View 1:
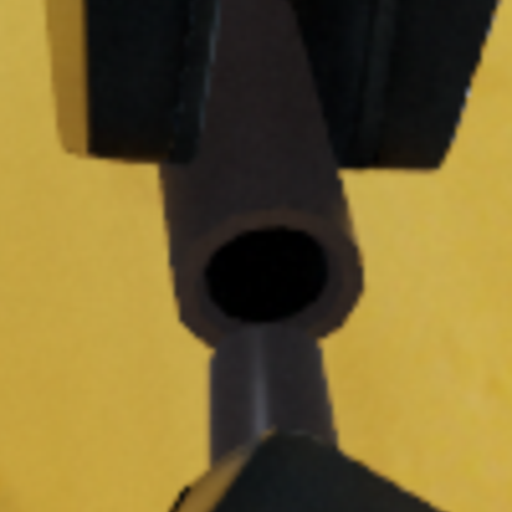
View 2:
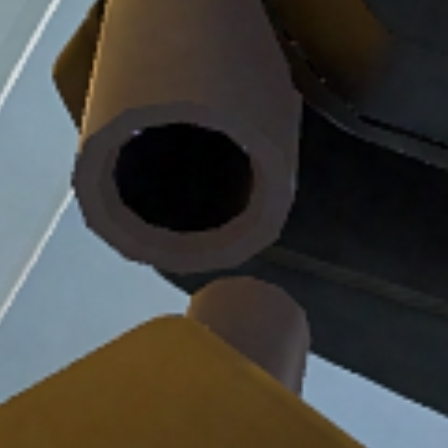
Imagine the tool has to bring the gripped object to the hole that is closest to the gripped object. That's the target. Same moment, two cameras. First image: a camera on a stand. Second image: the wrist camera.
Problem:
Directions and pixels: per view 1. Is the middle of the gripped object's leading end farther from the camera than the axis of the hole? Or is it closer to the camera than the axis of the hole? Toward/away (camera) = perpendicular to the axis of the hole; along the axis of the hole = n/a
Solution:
Closer
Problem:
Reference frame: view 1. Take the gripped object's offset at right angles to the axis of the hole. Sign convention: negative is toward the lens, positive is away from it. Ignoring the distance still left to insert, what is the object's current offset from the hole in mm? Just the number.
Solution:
-2.9
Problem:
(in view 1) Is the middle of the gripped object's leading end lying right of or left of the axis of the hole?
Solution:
Left
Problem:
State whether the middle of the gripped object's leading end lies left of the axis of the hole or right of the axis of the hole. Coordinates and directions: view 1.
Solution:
Left
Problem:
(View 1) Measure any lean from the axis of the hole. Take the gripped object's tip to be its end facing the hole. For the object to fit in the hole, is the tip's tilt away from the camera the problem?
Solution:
No
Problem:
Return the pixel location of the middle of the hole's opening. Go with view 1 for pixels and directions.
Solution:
[270, 284]
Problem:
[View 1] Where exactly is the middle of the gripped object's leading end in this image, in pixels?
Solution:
[266, 362]
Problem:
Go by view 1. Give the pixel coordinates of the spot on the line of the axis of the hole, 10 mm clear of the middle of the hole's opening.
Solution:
[297, 456]
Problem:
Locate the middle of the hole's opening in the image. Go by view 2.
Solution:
[182, 189]
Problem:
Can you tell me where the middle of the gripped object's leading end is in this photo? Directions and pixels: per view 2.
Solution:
[246, 329]
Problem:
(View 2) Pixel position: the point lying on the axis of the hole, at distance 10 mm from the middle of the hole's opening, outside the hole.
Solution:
[157, 366]
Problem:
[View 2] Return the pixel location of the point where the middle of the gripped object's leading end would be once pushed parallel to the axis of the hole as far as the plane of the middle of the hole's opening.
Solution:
[259, 196]
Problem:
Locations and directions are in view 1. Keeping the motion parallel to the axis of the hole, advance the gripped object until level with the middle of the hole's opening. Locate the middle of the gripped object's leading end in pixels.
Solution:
[247, 235]
